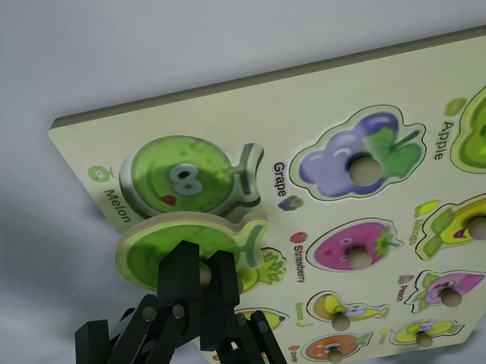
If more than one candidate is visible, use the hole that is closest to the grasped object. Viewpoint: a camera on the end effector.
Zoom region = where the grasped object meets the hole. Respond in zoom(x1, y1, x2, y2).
zoom(60, 70, 320, 330)
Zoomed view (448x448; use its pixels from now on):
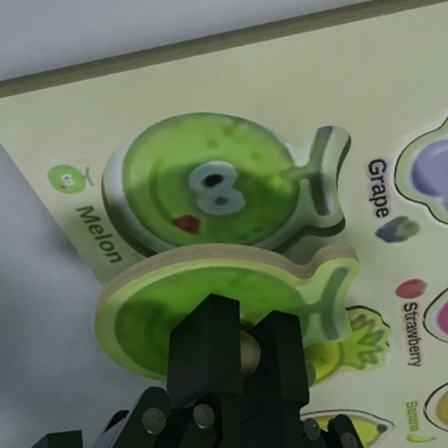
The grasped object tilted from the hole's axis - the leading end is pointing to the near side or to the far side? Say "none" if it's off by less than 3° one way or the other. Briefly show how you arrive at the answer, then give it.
If it were straight, the grasped object would be seen about 54° from end-on
It's seen about 58° from end-on
Its back end leans 58 - 54 = 4° to the far side, so its leading end points to the near side
Answer: near side
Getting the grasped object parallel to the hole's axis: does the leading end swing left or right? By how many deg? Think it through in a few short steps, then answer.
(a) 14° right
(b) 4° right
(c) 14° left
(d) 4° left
Leading end at (237, 307)
10 mm back along its center line: (241, 346)
If it were straight, that would be at (238, 344)
The difference has a component of 3.0 px right
At about 4.54 px/mm, that's 3.0 / 4.54 = 0.7 mm
Its back end leans asin(0.7 / 10) = 4° that way, so its leading end points left
Answer: b
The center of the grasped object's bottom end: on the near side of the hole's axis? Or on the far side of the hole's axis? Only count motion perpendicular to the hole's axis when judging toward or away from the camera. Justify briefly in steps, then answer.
Leading end at (237, 307), hole at (236, 198)
Gap along the axis ≈ 24.0 mm
Pushed straight in, it lands at (236, 232)
Its miss has a component of 33.9 px to the far side
Scale that way ≈ 2.74 px/mm
Offset = 33.9 / 2.74 = 12.4 mm
Answer: far side
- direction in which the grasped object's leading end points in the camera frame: [-0.17, -0.73, 0.66]
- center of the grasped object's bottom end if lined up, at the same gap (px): (237, 274)
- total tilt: 5°
